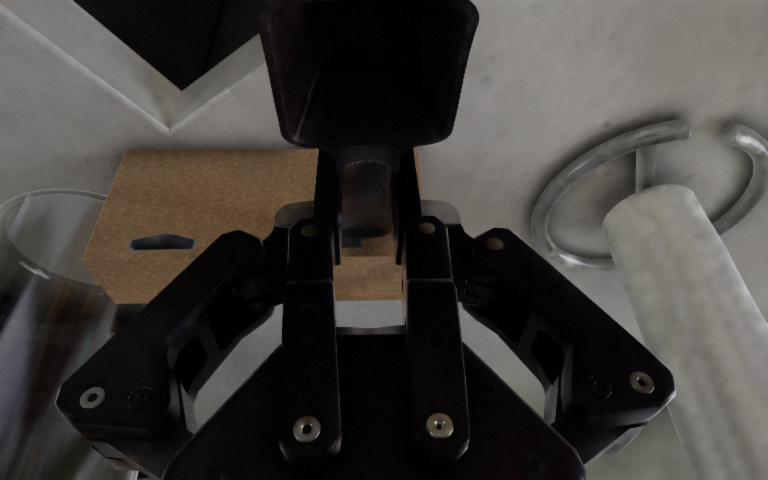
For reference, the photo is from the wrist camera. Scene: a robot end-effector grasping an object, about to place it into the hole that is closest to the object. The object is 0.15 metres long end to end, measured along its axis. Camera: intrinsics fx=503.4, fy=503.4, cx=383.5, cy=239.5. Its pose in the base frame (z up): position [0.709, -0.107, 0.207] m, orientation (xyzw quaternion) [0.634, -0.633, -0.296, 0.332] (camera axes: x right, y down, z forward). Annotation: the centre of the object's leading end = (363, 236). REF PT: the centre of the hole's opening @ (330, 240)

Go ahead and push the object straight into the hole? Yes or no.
No. Tilt the object's tail end 19° away from the camera, pivoting on its leading end. Shift the object 15.1 mm left. Then push it straight in.
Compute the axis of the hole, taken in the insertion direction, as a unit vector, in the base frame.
[-1.00, 0.00, 0.00]
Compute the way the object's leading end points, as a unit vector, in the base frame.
[-0.95, 0.00, -0.33]
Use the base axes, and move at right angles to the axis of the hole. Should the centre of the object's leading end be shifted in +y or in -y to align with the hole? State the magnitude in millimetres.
+y, 15.1 mm
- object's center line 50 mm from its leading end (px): (362, 193)
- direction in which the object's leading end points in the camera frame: [-0.03, 0.31, 0.95]
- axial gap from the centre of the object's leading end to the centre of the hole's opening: 2.2 mm
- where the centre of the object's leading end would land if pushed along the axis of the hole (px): (363, 239)
